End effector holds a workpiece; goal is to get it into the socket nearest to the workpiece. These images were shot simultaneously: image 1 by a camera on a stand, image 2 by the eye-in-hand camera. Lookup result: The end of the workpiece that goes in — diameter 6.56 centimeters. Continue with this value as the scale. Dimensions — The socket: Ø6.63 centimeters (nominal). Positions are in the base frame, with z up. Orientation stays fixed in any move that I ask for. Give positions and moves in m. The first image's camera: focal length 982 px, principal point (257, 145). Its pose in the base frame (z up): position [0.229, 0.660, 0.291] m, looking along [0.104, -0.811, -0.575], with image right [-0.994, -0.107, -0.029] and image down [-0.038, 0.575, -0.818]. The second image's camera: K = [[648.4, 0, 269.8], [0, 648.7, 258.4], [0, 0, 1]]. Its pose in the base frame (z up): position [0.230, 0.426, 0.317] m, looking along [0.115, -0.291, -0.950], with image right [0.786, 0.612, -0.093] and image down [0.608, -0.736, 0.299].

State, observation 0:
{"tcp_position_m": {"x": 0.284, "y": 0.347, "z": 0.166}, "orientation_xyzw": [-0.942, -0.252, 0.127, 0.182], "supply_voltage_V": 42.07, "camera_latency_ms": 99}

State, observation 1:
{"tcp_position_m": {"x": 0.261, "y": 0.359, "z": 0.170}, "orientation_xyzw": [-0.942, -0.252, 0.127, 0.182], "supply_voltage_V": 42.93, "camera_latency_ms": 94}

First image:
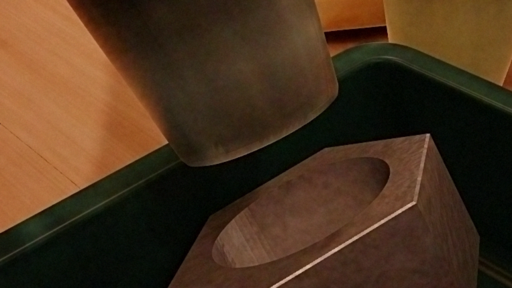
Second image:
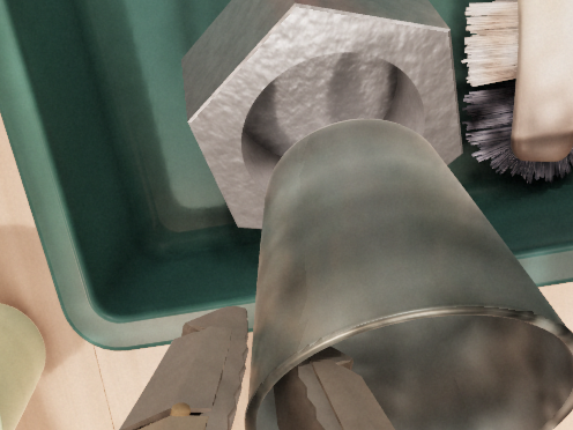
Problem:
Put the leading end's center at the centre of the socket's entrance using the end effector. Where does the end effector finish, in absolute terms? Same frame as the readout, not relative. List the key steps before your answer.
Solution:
Now at {"x": 0.261, "y": 0.359, "z": 0.170}
Move by {"x": -0.012, "y": 0.005, "z": -0.028}
x: 0.261 - 0.012 = 0.249
y: 0.359 + 0.005 = 0.364
z: 0.170 - 0.028 = 0.142
Final answer: {"x": 0.249, "y": 0.364, "z": 0.142}
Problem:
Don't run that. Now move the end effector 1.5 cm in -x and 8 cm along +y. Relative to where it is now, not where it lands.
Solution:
{"x": -0.015, "y": 0.080, "z": 0.000}
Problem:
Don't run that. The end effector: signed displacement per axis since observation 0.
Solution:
{"x": -0.023, "y": 0.012, "z": 0.004}
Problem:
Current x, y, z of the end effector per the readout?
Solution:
{"x": 0.261, "y": 0.359, "z": 0.170}
